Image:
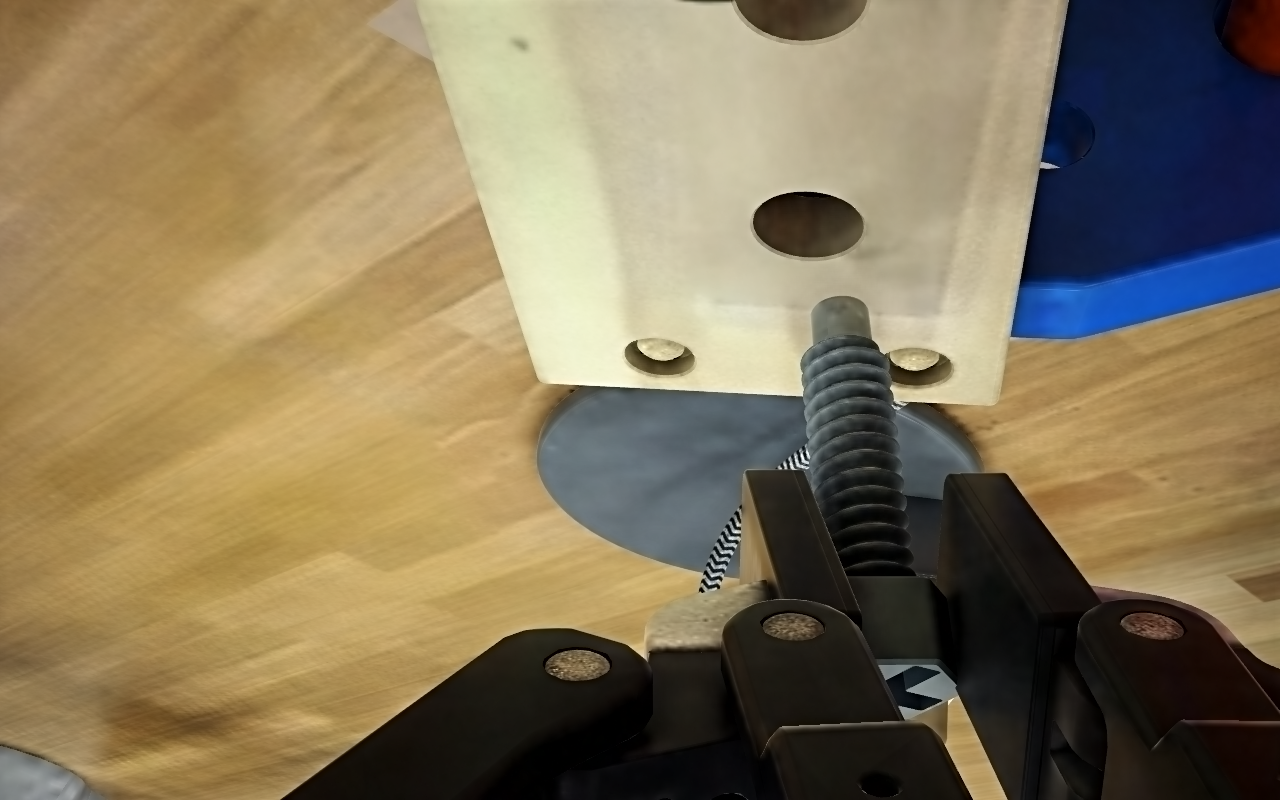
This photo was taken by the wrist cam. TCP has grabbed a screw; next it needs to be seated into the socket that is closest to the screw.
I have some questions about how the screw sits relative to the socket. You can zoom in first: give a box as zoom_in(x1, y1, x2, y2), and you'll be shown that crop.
zoom_in(580, 90, 1130, 640)
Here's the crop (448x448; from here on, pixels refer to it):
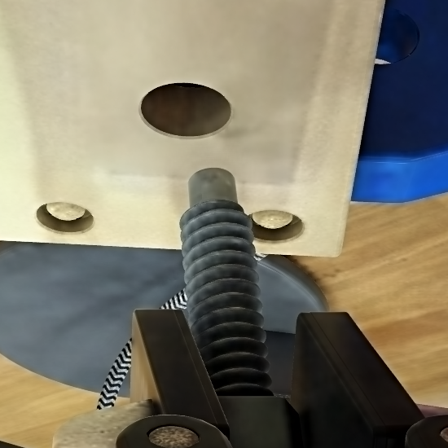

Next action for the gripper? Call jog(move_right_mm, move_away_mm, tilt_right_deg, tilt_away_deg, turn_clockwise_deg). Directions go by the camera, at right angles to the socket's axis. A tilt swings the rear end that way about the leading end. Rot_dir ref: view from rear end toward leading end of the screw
jog(-4.7, -6.3, -8, 2, 0)

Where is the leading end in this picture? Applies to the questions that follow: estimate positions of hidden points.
(210, 179)

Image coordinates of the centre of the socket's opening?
(185, 111)

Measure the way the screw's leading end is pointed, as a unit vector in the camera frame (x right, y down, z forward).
[-0.02, -0.85, 0.53]

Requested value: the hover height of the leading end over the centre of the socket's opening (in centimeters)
0.82 cm

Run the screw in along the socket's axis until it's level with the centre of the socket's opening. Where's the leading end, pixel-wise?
(213, 137)

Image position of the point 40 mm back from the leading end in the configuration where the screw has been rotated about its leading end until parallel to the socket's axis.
(193, 415)
